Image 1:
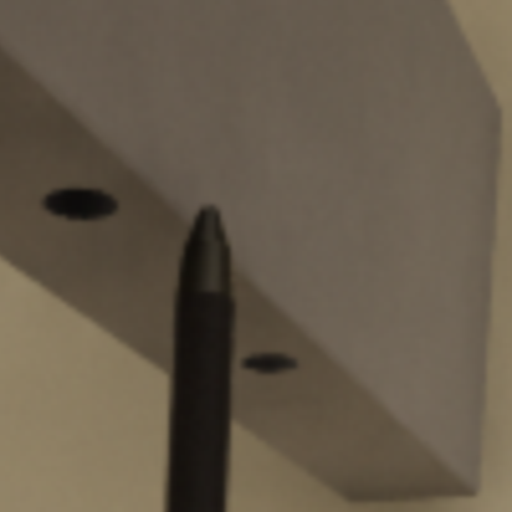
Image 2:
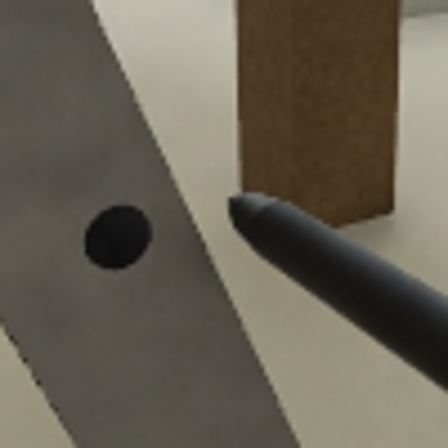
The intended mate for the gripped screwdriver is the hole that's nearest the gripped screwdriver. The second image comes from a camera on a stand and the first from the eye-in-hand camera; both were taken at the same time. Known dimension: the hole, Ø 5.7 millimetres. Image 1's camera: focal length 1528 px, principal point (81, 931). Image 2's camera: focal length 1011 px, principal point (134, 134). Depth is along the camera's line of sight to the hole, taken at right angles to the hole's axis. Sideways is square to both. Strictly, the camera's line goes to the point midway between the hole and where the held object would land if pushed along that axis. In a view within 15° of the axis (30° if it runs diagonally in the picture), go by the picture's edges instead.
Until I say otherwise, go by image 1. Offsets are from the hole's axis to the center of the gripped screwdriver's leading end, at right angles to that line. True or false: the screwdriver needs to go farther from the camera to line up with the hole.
True
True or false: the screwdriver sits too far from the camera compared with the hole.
False
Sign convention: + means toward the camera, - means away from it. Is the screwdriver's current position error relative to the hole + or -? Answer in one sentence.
The error is +.
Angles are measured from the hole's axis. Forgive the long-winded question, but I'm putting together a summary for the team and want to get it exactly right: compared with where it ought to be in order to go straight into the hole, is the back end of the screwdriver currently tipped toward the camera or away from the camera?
Toward
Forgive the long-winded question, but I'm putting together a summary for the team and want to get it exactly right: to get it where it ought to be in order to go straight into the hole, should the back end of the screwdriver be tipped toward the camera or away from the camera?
Away
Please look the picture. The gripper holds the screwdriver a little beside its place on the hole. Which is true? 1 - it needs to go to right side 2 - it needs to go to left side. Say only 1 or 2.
2
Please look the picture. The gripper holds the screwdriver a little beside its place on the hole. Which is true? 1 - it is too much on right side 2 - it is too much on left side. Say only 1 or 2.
1
